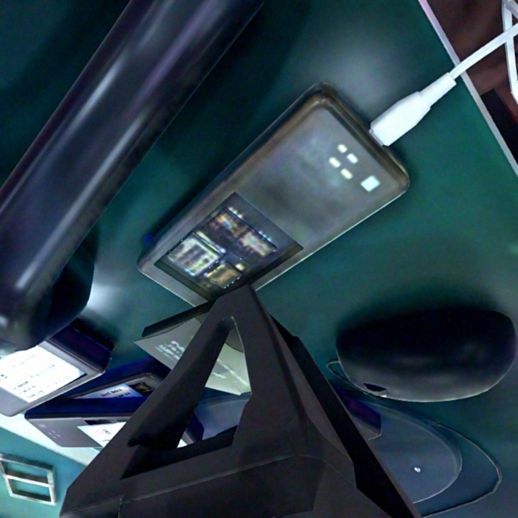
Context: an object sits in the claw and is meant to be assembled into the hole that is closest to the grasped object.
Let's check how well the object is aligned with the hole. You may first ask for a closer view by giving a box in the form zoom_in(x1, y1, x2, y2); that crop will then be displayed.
zoom_in(100, 100, 400, 400)
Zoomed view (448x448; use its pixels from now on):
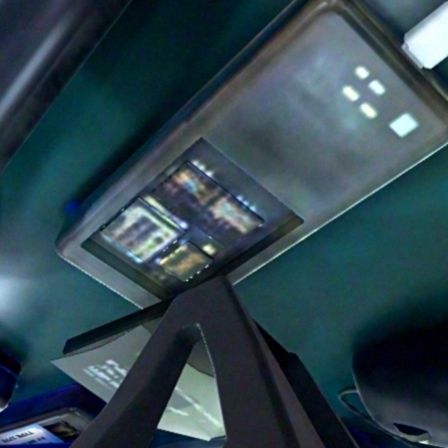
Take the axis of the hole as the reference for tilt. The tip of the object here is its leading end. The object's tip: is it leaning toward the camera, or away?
toward
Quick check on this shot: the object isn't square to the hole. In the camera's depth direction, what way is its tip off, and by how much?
Toward the camera, 1.8°
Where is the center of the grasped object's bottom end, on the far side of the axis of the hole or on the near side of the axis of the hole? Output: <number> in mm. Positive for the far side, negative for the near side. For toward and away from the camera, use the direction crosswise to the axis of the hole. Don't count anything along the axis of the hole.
19.6
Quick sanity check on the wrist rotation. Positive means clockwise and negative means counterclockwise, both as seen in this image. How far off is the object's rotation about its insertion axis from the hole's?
10.8°
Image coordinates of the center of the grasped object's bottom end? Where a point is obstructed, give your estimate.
(176, 345)
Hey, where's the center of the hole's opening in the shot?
(186, 234)
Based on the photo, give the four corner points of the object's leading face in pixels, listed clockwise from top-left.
(66, 338), (212, 278), (292, 353), (147, 398)
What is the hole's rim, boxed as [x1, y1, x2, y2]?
[77, 135, 306, 310]
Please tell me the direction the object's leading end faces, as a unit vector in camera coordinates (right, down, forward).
[0.13, -0.70, 0.70]
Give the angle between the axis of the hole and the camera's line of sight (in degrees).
44.7°
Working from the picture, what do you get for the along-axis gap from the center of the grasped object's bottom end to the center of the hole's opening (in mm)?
23.0 mm
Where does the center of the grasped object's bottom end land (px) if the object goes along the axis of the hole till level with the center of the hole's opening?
(190, 283)
